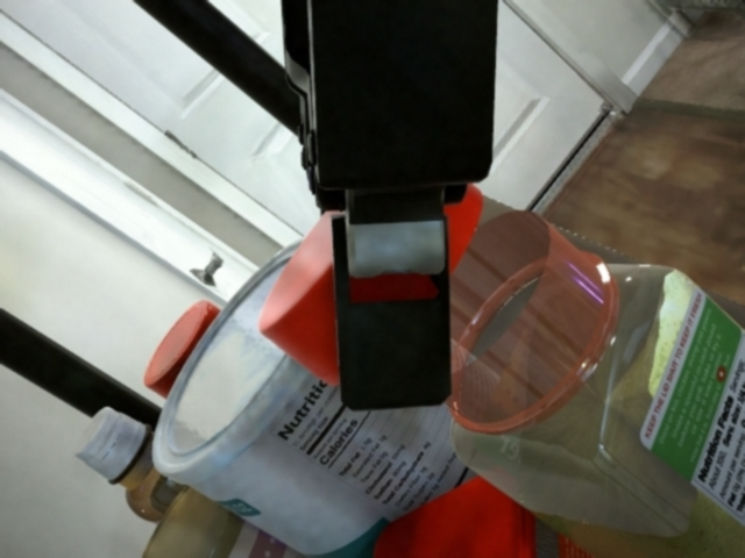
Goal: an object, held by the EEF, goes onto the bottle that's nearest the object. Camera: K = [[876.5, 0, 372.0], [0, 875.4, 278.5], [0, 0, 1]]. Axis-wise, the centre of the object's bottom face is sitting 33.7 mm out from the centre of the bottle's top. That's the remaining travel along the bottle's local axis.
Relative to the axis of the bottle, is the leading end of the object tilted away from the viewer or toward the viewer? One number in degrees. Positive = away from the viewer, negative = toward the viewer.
-9
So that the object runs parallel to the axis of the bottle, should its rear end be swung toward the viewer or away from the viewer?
Toward
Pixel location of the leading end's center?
[400, 284]
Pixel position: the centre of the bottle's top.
[522, 336]
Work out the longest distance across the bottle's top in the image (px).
218 px
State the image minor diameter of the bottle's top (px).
116 px
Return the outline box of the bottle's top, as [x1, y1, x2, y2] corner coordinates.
[443, 248, 611, 430]
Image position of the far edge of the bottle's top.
[480, 304]
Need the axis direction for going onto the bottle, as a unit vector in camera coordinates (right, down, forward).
[0.73, 0.57, 0.37]
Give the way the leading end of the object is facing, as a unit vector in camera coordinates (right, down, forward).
[0.77, 0.59, 0.22]
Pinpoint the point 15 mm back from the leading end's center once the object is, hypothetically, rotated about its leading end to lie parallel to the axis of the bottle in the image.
[351, 245]
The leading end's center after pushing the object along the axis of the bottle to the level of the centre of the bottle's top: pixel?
[502, 365]
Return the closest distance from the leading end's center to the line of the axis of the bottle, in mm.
8.6 mm
